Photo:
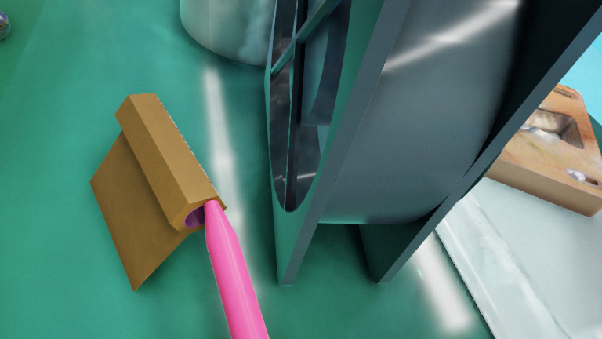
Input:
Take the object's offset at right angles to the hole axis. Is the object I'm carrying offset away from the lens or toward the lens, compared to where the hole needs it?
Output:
It's offset toward the lens.
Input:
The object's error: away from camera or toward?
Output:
Toward the camera.
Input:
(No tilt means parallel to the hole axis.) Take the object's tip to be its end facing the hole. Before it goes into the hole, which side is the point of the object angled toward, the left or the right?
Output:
It's angled toward the right.
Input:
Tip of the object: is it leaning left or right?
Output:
Right.
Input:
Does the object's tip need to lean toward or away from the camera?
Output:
It needs to lean away from the camera.
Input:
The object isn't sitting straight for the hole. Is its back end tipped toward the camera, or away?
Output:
Away
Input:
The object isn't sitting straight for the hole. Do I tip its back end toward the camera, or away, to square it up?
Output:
Toward
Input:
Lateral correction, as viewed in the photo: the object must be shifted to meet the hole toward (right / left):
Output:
Left
